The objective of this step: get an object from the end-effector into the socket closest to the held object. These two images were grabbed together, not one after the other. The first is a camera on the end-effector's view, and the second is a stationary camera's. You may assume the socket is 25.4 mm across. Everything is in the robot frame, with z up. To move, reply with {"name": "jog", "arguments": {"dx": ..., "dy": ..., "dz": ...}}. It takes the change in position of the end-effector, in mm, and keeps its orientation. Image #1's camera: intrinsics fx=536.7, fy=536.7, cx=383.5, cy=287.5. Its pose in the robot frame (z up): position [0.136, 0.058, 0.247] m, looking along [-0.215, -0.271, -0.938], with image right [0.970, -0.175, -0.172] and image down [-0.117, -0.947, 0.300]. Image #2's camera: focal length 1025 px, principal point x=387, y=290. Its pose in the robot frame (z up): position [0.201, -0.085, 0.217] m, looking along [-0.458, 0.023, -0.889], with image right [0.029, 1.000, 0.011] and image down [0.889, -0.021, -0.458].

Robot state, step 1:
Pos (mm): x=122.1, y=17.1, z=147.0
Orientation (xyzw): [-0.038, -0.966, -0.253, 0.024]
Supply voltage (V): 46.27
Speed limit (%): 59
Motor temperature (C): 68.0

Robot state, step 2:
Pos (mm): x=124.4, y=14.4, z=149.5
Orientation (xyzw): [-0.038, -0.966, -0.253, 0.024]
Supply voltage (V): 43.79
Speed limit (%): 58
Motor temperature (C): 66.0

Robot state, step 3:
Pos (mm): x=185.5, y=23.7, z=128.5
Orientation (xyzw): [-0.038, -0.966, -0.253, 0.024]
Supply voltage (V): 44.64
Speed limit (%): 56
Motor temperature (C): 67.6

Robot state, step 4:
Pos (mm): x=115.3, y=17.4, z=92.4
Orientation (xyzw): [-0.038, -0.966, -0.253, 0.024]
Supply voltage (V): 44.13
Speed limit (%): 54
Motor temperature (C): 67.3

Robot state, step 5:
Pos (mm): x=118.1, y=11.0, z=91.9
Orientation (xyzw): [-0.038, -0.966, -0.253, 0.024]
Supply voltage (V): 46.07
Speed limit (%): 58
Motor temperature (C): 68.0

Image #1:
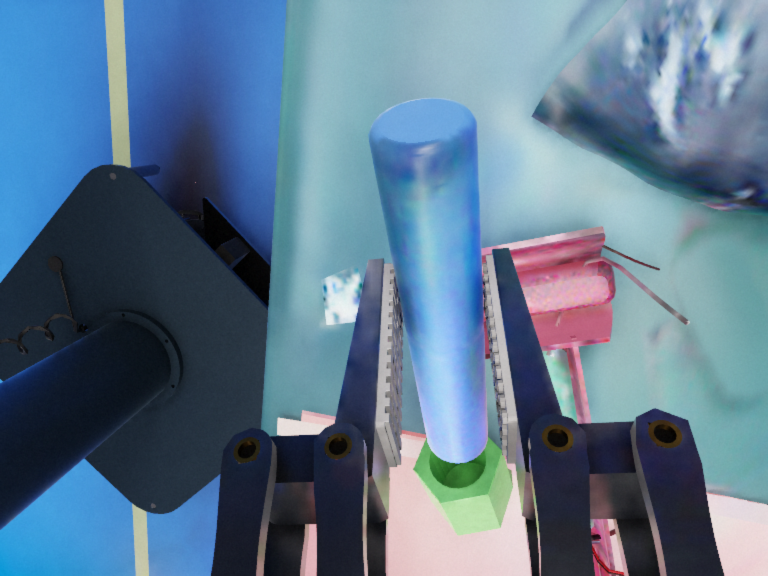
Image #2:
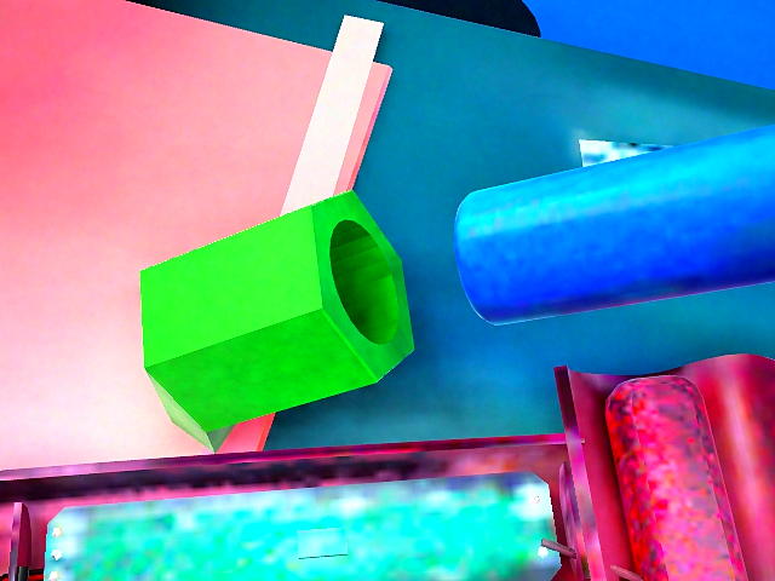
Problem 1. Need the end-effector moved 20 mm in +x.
{"name": "jog", "arguments": {"dx": 20.0, "dy": 0.0, "dz": 0.0}}

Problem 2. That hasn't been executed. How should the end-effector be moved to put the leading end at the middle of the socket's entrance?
{"name": "jog", "arguments": {"dx": -3.5, "dy": -20.4, "dz": -14.0}}
